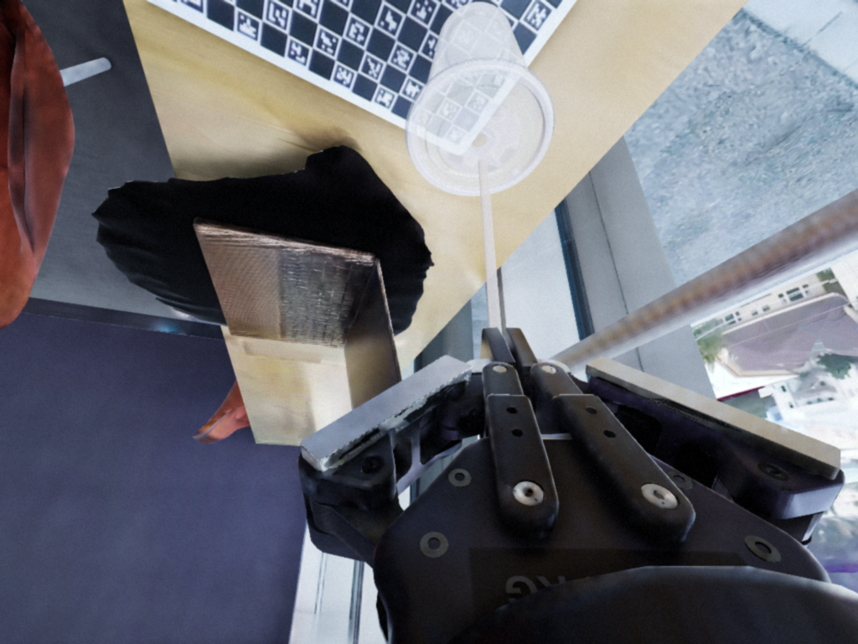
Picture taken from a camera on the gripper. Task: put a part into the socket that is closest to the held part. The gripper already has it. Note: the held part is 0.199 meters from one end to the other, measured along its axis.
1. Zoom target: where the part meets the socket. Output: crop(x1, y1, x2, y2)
crop(430, 110, 530, 210)
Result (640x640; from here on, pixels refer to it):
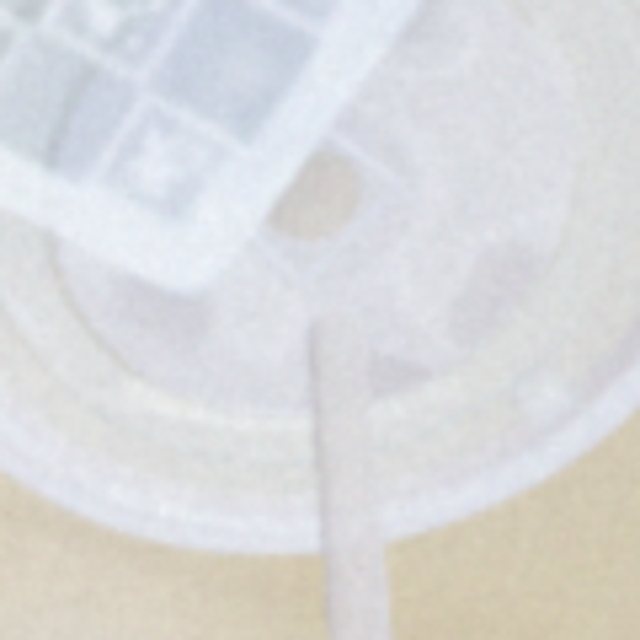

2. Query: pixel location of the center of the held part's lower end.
(336, 331)

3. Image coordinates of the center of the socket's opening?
(298, 209)

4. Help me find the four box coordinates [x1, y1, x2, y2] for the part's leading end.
[307, 306, 365, 356]

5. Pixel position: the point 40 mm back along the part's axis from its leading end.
(357, 617)

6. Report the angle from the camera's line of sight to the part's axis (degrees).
38.6°

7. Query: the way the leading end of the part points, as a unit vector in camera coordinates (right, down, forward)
[0.02, -0.88, 0.47]

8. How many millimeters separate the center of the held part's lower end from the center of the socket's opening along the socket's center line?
23 mm

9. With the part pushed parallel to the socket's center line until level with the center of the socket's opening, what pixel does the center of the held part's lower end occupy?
(323, 187)

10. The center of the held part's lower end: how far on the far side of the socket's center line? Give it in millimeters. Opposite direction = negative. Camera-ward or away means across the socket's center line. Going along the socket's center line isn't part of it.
-2

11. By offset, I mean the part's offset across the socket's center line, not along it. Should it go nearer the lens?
No
